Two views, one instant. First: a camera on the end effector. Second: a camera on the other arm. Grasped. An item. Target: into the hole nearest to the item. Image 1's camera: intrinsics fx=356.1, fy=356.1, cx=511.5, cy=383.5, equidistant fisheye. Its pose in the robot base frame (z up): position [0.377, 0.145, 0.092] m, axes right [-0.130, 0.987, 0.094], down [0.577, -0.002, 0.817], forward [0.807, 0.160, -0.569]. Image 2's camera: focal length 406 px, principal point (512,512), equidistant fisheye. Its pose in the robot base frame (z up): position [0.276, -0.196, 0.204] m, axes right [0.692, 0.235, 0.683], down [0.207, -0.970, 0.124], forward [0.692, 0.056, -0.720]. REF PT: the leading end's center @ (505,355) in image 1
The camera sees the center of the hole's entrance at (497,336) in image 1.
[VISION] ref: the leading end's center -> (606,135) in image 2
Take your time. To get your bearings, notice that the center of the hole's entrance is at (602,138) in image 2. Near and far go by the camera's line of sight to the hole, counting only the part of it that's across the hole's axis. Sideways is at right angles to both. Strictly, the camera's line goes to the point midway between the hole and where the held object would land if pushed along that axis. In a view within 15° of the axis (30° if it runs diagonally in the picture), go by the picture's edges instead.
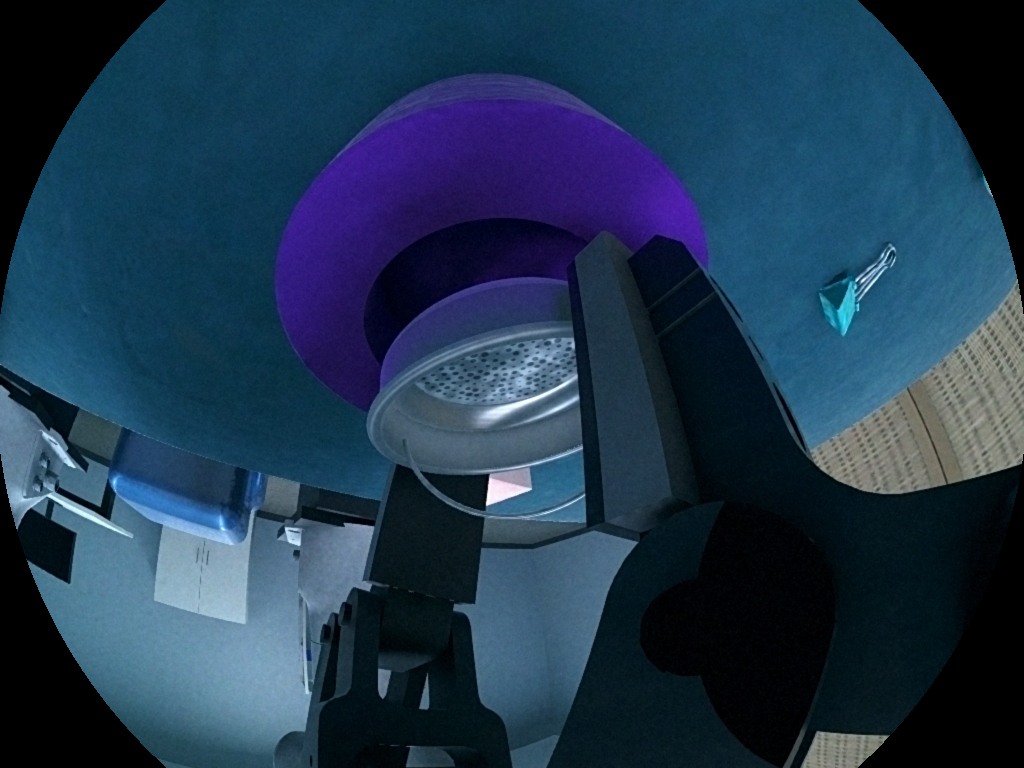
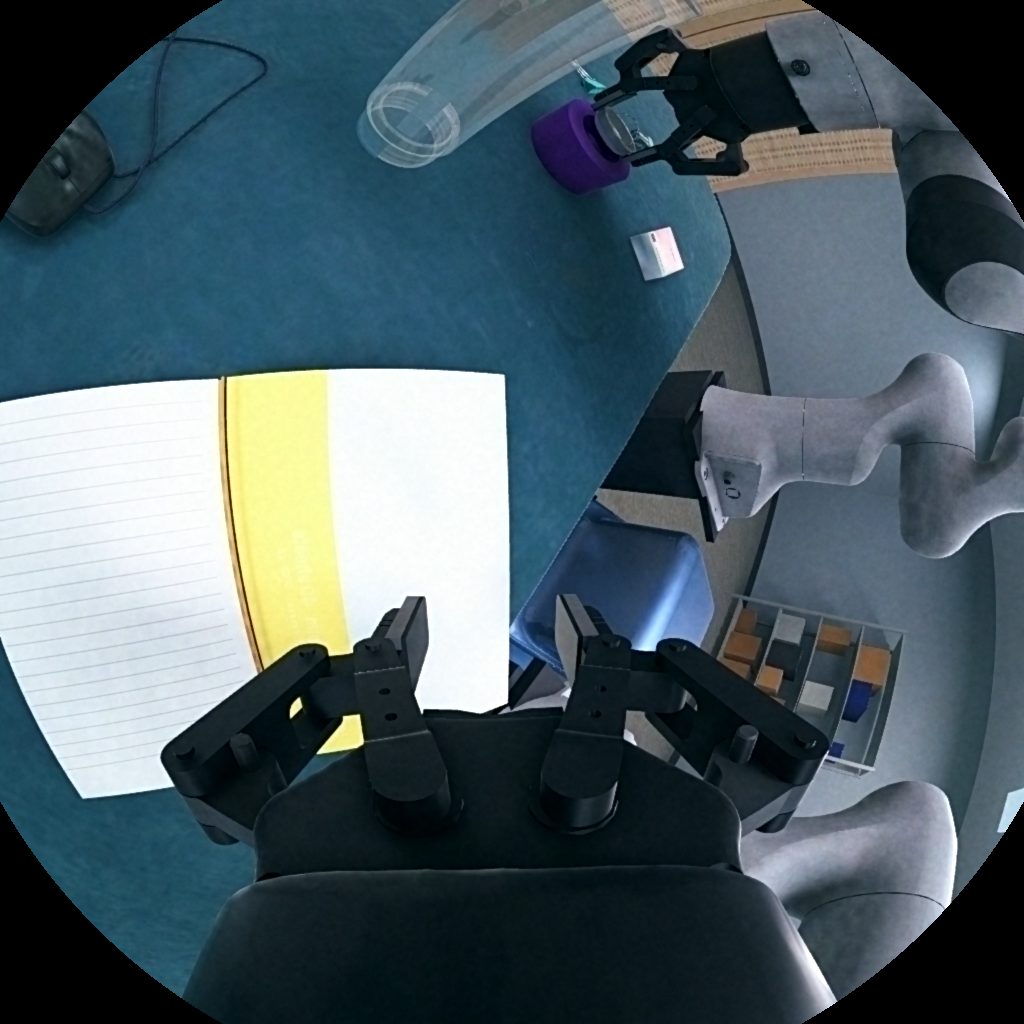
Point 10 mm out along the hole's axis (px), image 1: (501,376)
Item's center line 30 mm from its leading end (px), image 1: (541,510)
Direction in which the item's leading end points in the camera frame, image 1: [-0.19, -0.85, 0.50]
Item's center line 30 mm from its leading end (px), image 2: (636,123)
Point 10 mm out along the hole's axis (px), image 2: (611,134)
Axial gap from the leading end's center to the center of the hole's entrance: 5.3 mm
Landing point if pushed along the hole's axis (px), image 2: (601,137)
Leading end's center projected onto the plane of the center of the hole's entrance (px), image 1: (503,335)
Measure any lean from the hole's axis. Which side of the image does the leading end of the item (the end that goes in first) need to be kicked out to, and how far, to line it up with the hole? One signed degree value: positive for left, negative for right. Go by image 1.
-6°
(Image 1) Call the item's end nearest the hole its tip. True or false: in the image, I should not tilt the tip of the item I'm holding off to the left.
True
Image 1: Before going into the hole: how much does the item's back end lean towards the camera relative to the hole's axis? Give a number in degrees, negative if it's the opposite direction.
-5
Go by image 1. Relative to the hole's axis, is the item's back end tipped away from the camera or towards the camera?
Away
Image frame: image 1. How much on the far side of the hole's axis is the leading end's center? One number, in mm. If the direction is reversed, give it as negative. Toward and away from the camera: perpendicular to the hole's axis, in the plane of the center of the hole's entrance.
-0.3
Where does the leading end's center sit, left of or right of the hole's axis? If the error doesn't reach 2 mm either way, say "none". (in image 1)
none
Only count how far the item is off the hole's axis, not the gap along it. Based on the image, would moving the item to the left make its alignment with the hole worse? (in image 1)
No
